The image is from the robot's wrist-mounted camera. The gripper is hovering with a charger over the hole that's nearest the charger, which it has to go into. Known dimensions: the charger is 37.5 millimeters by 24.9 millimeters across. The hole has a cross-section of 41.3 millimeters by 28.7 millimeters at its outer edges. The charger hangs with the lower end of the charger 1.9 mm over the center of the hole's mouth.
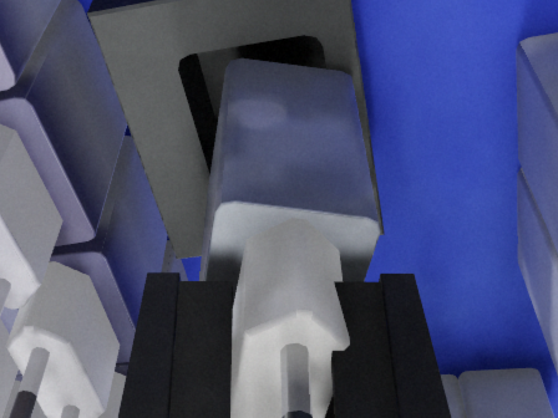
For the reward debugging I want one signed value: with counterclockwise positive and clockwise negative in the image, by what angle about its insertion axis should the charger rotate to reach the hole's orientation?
19.9°

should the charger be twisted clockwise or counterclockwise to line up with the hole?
counterclockwise

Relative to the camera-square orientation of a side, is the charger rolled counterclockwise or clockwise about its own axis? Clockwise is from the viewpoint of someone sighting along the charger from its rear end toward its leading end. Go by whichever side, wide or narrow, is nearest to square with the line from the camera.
clockwise

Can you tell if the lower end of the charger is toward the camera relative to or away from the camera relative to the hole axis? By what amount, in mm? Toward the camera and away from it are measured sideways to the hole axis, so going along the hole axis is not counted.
away, 1 mm

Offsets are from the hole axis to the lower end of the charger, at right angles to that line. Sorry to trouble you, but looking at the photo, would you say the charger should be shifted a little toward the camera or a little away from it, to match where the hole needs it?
toward

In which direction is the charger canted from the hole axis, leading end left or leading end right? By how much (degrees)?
left, 1.1°

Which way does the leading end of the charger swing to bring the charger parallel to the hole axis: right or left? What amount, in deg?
right, 1.1°

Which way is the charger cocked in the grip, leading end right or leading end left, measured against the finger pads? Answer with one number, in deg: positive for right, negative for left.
0.4

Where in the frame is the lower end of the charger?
[275, 140]

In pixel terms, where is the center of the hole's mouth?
[266, 130]

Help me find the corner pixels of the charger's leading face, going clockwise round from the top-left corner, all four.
[227, 54], [355, 70], [317, 215], [205, 201]

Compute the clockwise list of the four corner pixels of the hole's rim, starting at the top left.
[174, 57], [320, 32], [348, 196], [221, 212]

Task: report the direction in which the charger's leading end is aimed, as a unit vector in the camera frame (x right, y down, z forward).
[0.05, -0.57, 0.82]

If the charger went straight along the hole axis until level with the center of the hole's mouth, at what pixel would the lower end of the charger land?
[275, 135]

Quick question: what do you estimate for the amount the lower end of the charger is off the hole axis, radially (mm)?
2 mm
